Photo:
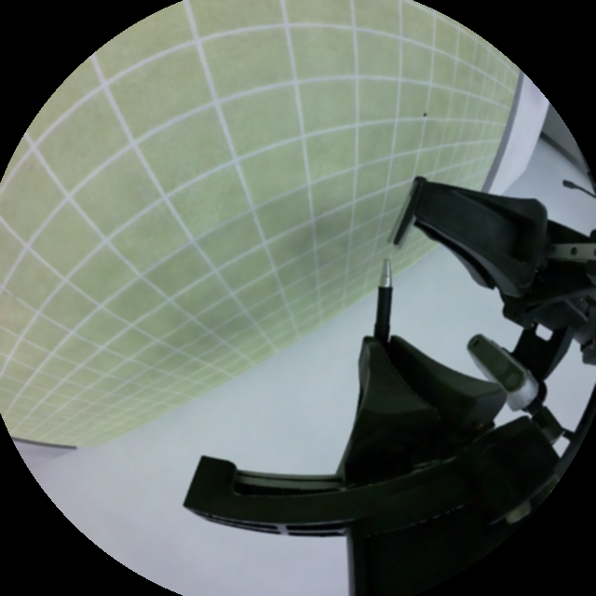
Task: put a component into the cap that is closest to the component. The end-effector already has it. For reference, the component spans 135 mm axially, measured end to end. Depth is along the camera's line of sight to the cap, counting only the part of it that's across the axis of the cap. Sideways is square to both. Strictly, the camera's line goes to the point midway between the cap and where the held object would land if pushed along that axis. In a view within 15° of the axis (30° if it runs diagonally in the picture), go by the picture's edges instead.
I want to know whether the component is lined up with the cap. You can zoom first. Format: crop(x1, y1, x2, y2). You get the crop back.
crop(330, 230, 430, 330)
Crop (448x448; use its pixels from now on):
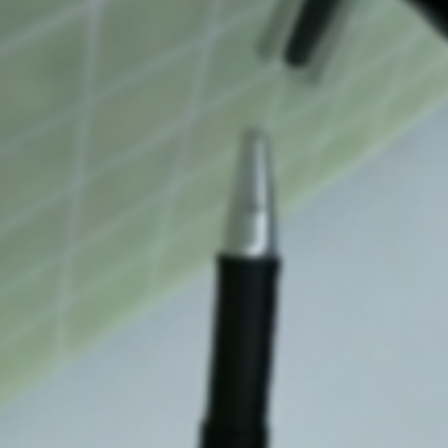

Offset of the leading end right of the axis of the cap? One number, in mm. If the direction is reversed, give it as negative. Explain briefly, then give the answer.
Leading end at (253, 128), cap at (284, 71)
Gap along the axis ≈ 8.0 mm
Pushed straight in, it lands at (281, 69)
Its miss has a component of 3.6 px left
Scale that way ≈ 8.12 px/mm
Offset = 3.6 / 8.12 = 0.4 mm
Final answer: -0.4

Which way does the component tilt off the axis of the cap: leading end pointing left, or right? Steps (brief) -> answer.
Leading end at (253, 128)
30 mm back along its center line: (240, 372)
If it were straight, that would be at (144, 342)
The difference has a component of 98.8 px right
At about 7.84 px/mm, that's 98.8 / 7.84 = 12.6 mm
Its back end leans asin(12.6 / 30) = 25° that way, so its leading end points left
Final answer: left

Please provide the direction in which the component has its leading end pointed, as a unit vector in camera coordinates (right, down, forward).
[0.02, -0.99, -0.14]

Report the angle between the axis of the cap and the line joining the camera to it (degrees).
83

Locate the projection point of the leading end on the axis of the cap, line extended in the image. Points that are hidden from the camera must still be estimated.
(257, 129)
